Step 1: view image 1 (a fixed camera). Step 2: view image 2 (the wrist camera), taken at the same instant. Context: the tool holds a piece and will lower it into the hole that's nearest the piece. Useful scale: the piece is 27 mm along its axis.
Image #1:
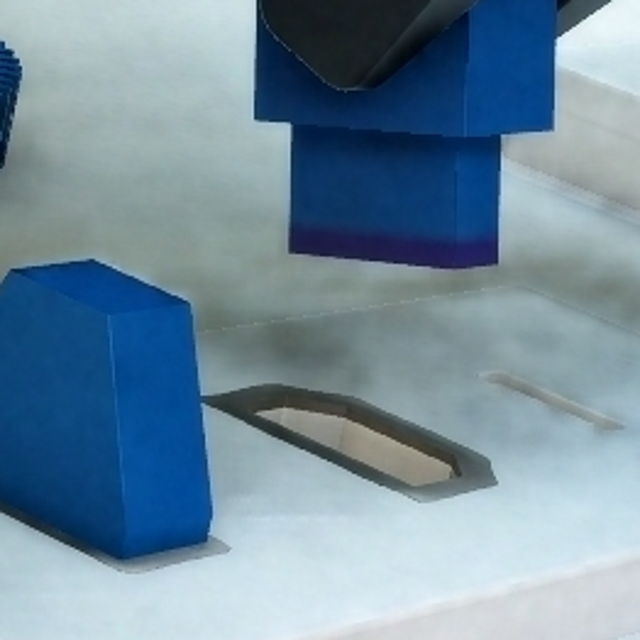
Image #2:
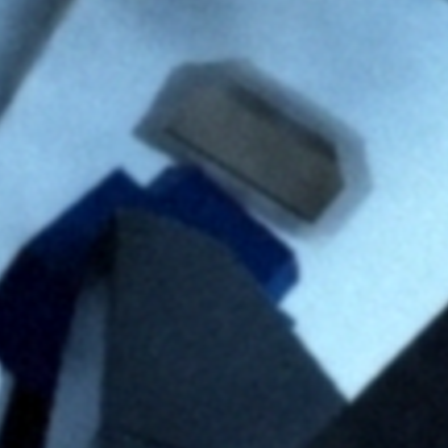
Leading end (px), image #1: (400, 257)
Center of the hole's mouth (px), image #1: (362, 438)
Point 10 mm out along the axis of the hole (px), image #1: (389, 320)
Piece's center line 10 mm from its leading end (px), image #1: (403, 131)
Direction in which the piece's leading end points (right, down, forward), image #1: [-0.03, 0.99, 0.10]
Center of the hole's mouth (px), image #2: (262, 147)
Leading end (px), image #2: (224, 234)
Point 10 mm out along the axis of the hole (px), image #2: (239, 203)
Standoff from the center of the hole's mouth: 1.53 cm
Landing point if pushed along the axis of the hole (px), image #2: (259, 146)
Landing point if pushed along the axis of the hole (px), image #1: (359, 437)

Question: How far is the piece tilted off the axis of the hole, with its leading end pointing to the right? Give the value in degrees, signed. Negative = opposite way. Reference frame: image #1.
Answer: 11

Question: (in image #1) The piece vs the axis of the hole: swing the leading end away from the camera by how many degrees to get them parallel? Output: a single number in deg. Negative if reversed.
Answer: 9

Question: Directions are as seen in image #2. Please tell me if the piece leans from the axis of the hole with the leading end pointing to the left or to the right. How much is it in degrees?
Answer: 14° right

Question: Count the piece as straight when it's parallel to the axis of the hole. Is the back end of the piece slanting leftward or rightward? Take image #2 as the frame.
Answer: It slants leftward.

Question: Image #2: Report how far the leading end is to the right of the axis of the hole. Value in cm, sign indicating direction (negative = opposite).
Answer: -0.03
